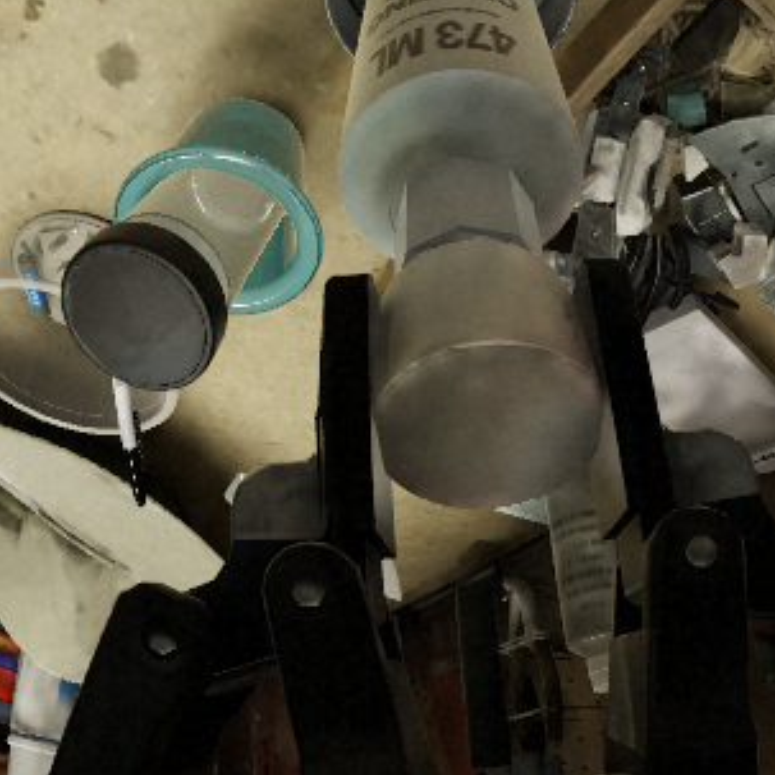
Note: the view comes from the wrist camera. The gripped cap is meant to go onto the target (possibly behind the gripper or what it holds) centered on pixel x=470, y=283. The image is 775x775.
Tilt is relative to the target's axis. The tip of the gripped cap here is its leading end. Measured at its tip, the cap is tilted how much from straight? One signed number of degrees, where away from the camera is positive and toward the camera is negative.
+12°
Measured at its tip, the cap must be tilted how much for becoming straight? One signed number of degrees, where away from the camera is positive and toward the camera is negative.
-12°
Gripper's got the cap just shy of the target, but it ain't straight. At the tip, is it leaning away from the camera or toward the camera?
Away
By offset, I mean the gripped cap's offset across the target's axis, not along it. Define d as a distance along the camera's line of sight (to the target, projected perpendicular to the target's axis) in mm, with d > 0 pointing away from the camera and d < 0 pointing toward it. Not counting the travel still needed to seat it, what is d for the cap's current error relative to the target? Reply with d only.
-1.6
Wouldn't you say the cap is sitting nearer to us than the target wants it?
Yes
